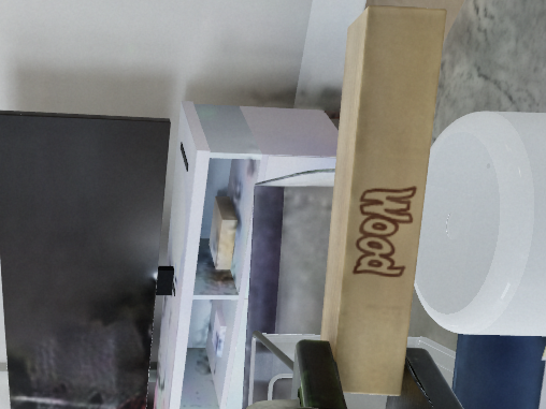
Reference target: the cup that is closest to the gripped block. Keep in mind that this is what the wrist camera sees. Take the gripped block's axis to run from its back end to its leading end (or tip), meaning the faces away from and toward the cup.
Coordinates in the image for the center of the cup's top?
(449, 224)
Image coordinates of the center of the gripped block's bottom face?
(408, 210)
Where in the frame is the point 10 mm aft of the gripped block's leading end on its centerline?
(360, 208)
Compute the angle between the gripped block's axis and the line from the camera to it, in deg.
76
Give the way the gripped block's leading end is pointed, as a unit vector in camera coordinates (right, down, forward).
[1.00, 0.05, -0.02]
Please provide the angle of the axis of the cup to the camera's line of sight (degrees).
62
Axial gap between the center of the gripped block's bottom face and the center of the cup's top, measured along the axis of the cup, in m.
0.0058 m
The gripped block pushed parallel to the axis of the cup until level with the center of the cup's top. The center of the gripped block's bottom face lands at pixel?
(434, 211)
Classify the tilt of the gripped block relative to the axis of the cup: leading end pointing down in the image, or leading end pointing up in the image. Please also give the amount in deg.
1° down
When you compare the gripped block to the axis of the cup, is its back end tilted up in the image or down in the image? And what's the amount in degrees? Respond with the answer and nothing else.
1° up
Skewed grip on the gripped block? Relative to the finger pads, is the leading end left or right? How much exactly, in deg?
89° right
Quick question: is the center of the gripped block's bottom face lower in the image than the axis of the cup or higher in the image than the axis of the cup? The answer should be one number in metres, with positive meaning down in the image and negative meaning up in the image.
-0.0025
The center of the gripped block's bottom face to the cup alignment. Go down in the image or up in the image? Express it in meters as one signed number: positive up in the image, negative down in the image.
-0.0025
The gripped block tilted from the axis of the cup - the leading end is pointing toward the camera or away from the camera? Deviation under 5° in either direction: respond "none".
toward
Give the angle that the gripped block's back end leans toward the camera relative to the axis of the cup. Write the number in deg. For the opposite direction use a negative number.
-11
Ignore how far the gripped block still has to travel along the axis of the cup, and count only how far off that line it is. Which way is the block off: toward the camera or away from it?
Away from the camera, 7.0 mm.
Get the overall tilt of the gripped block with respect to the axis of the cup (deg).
11
